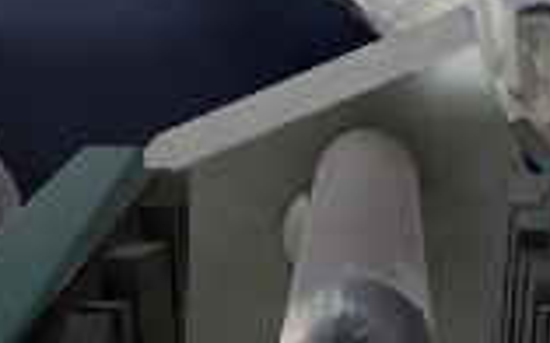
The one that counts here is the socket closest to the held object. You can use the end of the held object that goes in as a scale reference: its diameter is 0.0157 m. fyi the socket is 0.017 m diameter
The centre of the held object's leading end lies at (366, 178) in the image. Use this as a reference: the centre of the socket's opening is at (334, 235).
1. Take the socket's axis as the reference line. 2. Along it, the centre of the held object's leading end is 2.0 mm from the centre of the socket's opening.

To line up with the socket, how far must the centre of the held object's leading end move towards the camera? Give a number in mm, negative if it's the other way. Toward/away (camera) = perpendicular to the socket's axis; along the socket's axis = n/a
-11
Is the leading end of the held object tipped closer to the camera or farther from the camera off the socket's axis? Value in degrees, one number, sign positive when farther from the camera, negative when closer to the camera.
-1
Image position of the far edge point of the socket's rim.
(328, 284)
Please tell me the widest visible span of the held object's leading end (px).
100
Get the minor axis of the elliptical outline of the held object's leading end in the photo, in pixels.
96
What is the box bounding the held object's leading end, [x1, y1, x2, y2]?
[317, 129, 415, 226]
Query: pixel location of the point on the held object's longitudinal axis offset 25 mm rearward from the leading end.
(364, 226)
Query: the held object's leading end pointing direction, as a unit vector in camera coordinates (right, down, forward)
[0.01, -0.43, 0.90]
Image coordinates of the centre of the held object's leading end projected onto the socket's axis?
(334, 238)
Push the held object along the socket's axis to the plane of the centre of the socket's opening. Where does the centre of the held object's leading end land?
(366, 175)
